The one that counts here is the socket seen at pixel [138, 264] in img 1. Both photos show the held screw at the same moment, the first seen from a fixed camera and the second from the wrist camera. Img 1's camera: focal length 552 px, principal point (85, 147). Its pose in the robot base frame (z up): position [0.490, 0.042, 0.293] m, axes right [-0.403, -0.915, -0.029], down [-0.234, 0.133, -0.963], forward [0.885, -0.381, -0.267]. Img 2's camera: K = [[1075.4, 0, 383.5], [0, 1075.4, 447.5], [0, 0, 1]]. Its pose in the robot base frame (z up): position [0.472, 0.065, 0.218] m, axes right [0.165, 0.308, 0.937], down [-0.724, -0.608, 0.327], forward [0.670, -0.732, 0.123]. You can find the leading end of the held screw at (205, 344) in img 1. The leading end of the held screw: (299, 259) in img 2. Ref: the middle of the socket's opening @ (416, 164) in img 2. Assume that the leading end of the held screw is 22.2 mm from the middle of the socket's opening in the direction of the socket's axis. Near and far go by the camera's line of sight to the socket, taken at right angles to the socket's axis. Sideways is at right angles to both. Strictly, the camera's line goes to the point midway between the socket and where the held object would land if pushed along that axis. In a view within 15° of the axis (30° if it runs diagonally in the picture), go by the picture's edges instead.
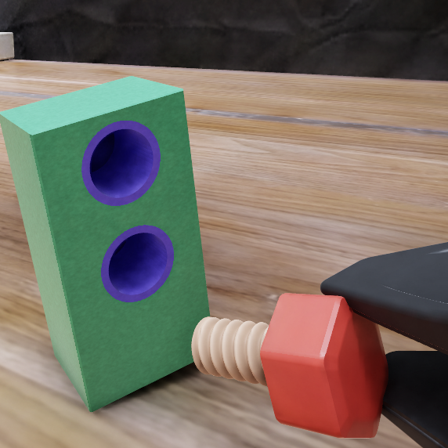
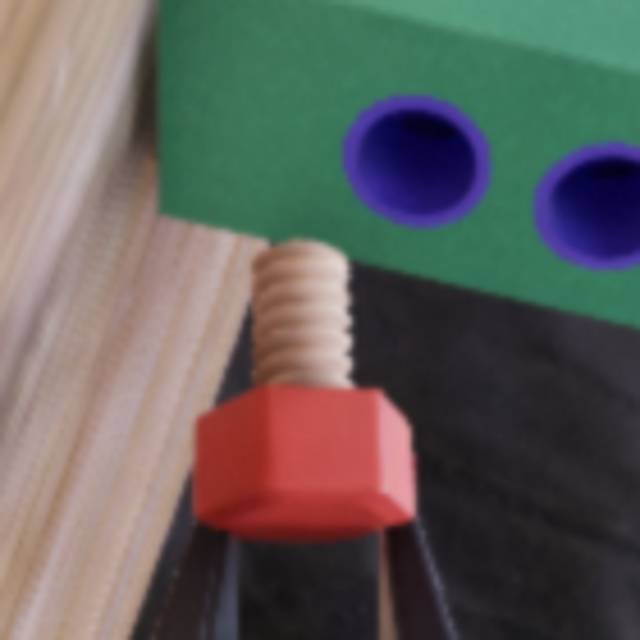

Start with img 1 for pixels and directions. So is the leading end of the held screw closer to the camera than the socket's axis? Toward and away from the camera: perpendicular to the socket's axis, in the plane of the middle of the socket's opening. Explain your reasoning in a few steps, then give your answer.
Img 1: leading end at (205, 344), socket at (138, 264)
Img 2: leading end at (299, 259), socket at (416, 164)
Let g be the gap along the axis, d the offset away from img 1's camera, and s the offset downward in img 1
s ≈ 3.7 mm
In img 1 it looks 22.5 mm out along the axis: 0.63 g + 0.78 d - 0.02 s = 22.5
In img 2 it looks -11.2 mm across the axis (right is positive): -0.82 d - 0.58 s = -11.2
Solving: g = 22.2 mm, d = 11.0 mm
=> No
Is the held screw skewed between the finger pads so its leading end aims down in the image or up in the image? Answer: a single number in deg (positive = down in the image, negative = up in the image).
2
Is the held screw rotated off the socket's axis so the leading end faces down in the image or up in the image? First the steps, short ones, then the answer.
Leading end at (205, 344)
30 mm back along its center line: (338, 364)
If it were straight, that would be at (306, 438)
The difference has a component of 77.3 px up in the image
At about 5.58 px/mm, that's 77.3 / 5.58 = 13.9 mm
Its tail end leans asin(13.9 / 30) = 28° that way, so its leading end points down in the image
=> Down
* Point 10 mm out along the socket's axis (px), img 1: (159, 282)
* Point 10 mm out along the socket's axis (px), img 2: (405, 206)
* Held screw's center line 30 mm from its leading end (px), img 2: (306, 487)
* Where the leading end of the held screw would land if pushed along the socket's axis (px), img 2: (334, 163)
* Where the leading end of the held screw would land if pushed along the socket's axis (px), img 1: (154, 297)
